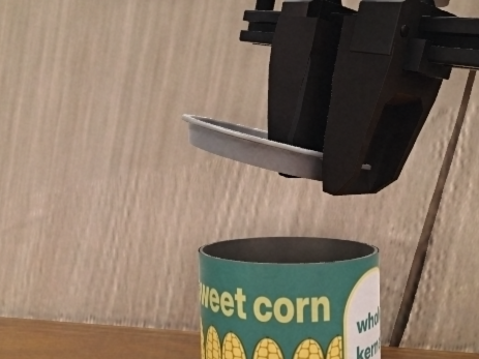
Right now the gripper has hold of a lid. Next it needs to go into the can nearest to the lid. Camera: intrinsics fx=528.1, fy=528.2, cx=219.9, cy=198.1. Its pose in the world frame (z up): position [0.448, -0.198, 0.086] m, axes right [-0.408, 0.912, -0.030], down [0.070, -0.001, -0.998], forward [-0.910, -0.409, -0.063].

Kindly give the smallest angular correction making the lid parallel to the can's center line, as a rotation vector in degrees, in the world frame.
[17, 0, 0]

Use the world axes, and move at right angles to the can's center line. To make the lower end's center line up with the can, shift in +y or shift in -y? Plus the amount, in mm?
+y, 3.1 mm

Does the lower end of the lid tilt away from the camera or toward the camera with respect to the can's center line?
away

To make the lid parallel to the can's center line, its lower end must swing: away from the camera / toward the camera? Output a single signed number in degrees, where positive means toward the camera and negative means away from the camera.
5

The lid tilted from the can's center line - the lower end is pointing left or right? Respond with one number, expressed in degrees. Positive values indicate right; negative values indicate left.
-16

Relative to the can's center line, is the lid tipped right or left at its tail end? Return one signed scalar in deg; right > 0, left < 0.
16

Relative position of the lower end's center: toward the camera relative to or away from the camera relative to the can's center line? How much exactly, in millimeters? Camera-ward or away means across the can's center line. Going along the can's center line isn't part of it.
Hard to tell from this view: probably between 8.0 mm toward and 2.0 mm away. I'd look again from closer, or from another side.

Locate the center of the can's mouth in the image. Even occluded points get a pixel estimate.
(286, 248)

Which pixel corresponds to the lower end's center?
(269, 160)

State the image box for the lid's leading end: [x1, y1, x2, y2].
[187, 140, 353, 184]

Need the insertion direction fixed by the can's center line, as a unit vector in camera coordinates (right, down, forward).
[0.03, 1.00, 0.06]

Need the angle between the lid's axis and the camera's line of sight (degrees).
85°

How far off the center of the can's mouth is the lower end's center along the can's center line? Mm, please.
32.2 mm

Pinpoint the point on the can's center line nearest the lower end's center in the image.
(284, 160)

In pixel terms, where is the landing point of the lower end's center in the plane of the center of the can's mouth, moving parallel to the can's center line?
(272, 251)

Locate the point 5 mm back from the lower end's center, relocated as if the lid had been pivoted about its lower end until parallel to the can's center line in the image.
(269, 146)
